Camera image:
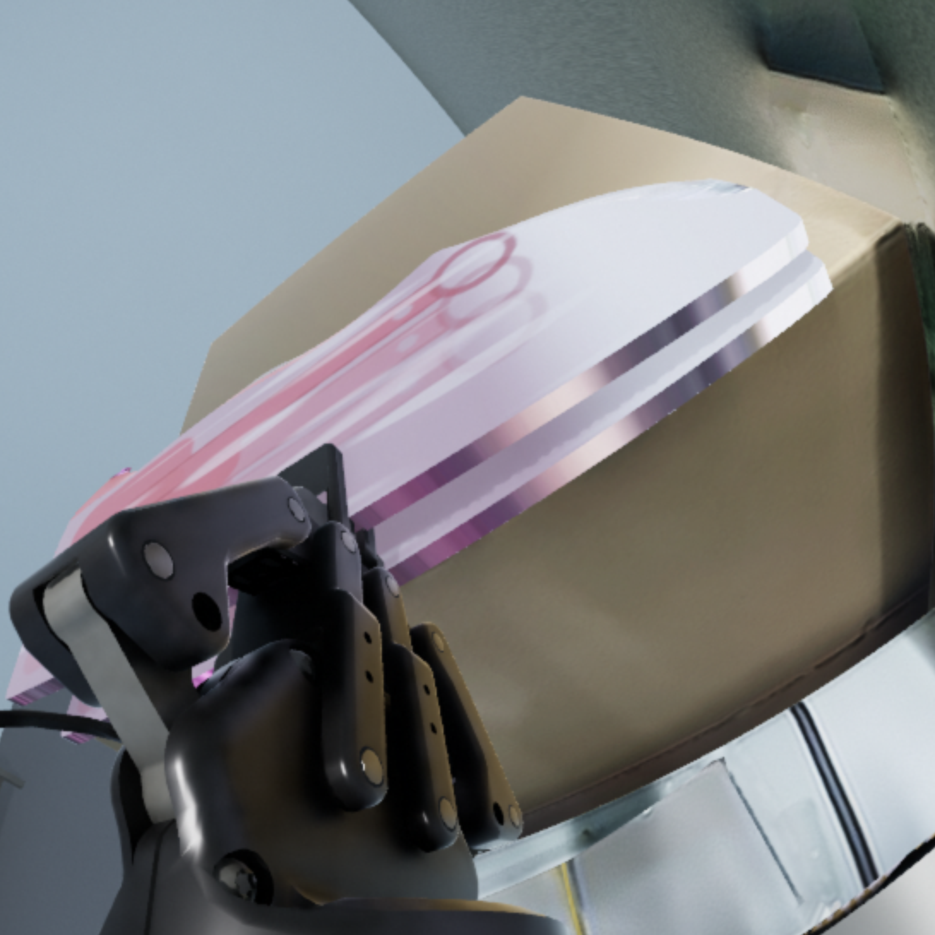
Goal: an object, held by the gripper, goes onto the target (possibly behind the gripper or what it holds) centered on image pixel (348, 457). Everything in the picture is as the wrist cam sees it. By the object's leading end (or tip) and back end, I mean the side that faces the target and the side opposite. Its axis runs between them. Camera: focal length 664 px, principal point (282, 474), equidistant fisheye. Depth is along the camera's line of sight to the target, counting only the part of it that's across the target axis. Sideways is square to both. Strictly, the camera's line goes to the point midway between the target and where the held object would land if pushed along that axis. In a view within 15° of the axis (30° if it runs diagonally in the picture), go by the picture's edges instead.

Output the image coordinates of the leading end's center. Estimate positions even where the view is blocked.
(316, 428)

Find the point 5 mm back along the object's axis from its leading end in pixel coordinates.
(306, 418)

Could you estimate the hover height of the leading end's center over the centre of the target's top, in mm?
15.5

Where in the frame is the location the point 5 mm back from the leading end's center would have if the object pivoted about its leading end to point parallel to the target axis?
(305, 418)

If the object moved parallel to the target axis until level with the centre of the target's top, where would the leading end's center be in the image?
(346, 459)

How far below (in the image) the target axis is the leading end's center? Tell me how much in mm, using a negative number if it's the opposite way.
0.8

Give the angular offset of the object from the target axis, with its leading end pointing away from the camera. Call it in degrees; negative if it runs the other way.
3.8

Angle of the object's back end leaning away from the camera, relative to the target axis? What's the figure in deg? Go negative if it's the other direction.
-3.8

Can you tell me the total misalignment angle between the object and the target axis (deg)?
4.1
